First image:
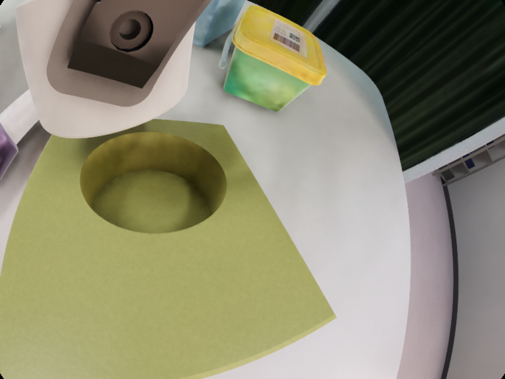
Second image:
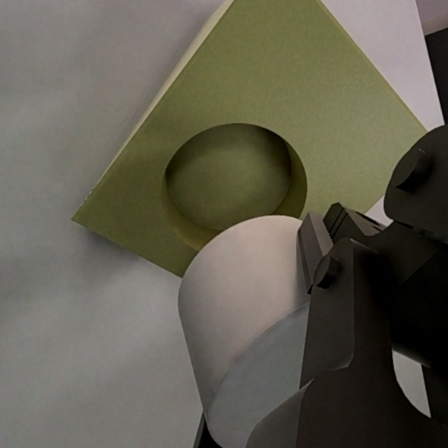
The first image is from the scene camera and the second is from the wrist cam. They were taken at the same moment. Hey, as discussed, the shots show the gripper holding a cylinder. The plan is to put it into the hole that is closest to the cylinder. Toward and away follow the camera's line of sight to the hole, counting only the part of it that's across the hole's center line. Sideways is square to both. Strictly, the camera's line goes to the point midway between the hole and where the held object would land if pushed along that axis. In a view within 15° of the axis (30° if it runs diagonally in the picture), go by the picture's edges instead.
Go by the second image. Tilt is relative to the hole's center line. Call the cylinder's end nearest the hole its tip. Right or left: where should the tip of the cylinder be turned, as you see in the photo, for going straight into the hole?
right
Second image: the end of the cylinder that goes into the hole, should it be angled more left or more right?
right
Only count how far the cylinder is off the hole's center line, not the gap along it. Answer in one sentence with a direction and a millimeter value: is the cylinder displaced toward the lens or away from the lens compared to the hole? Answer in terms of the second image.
It is displaced 22.9 mm away from the lens.
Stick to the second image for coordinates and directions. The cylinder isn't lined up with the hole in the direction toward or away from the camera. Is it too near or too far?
Too far
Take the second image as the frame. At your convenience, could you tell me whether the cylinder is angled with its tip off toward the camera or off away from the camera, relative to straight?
Toward
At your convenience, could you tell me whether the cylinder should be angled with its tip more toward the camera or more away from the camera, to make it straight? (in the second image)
Away
